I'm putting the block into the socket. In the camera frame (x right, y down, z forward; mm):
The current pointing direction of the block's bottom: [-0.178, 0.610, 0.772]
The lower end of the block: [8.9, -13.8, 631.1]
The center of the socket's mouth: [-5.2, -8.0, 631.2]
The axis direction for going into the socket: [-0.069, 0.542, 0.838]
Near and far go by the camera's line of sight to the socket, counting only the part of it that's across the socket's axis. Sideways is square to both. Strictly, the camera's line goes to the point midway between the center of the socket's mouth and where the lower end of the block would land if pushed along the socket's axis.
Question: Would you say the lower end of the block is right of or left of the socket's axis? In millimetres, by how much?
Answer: Right, 13.2 mm
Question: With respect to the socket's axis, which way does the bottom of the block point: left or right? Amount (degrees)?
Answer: Left, 6°
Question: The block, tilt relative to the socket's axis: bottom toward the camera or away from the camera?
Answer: Toward
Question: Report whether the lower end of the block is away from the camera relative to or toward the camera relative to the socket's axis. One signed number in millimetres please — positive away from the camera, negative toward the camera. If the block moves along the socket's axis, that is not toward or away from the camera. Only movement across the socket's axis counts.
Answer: 6.3
